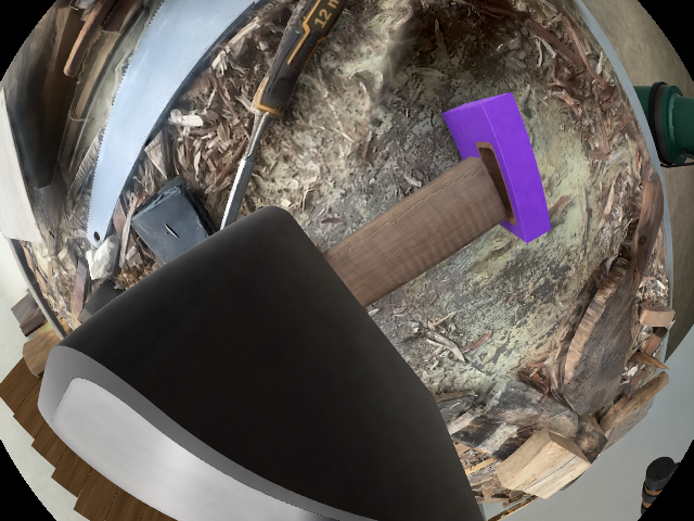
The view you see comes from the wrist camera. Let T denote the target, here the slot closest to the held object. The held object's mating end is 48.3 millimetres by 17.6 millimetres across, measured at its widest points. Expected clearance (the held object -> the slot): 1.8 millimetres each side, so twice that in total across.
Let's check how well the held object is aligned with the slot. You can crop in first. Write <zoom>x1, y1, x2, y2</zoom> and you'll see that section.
<zoom>260, 60, 560, 360</zoom>
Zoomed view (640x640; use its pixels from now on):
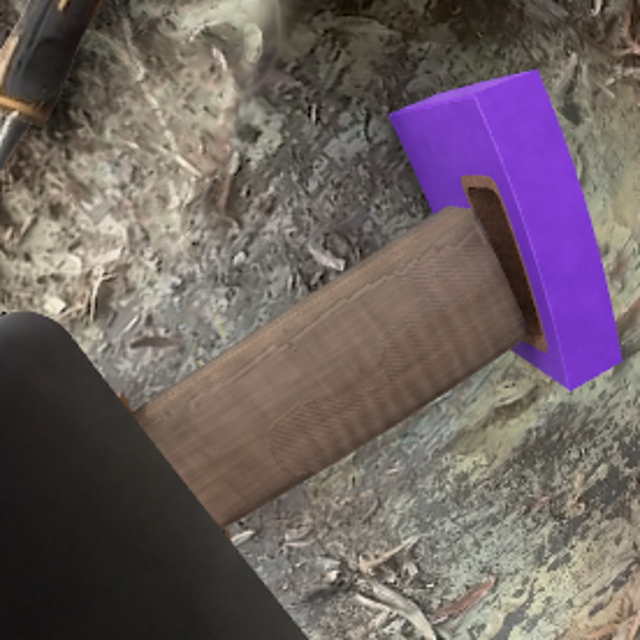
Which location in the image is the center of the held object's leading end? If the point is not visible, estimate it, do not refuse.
(493,269)
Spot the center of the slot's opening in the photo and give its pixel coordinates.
(507,264)
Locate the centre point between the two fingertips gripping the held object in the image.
(161,478)
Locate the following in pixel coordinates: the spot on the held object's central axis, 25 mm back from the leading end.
(432,309)
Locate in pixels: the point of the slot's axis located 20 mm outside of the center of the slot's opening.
(455,289)
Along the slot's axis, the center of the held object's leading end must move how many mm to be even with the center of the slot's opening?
4.4 mm
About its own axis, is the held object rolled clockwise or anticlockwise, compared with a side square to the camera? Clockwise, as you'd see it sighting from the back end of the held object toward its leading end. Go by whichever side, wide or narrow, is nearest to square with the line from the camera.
Clockwise
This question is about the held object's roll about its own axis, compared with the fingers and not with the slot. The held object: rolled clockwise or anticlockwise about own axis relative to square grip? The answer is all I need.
Clockwise
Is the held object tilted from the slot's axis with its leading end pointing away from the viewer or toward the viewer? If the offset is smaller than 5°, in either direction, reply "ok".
ok
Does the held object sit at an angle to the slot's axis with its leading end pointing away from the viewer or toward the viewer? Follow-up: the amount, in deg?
0°
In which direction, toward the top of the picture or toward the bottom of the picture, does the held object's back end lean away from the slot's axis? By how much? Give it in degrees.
6° down
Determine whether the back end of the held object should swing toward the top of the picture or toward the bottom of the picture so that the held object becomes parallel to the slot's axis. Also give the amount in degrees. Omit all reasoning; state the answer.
6° up
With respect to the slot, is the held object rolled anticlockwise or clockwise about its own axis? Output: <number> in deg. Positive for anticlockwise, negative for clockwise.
-1
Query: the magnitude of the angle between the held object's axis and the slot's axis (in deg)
6
